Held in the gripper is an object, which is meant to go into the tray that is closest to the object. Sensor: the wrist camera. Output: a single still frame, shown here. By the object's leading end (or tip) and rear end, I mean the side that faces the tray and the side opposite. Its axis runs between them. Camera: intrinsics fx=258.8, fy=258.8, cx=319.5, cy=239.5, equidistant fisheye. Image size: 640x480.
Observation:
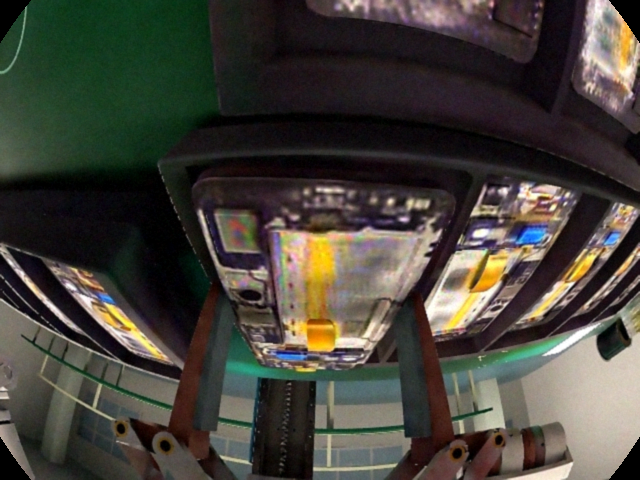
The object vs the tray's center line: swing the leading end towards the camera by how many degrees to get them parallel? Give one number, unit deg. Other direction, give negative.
0
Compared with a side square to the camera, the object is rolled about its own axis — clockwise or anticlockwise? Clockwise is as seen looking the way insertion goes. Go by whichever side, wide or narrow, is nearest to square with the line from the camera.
Clockwise
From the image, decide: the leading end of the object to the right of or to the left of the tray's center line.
Left
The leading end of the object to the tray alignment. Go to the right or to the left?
Right
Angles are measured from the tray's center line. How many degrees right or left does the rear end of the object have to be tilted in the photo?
2° left.
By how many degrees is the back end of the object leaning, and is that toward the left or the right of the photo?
2°, toward the right.
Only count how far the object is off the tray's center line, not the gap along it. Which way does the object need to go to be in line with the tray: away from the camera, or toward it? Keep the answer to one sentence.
It needs to go away from the camera.
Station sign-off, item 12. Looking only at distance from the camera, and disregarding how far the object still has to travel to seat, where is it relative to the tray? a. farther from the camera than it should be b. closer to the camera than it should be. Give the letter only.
b
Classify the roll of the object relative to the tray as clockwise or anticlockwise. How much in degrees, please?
3° clockwise
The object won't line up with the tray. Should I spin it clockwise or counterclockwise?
Spin it 3° counterclockwise.
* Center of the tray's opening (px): (326, 314)
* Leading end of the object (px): (315, 315)
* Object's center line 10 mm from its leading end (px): (314, 333)
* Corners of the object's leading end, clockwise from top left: (193, 167), (455, 181), (360, 362), (260, 359)
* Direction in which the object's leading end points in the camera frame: [0.00, -0.71, 0.70]
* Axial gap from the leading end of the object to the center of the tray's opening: 4.5 mm
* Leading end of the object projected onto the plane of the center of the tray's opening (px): (315, 307)
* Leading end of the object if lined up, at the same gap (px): (326, 322)
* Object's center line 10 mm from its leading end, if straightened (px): (314, 333)
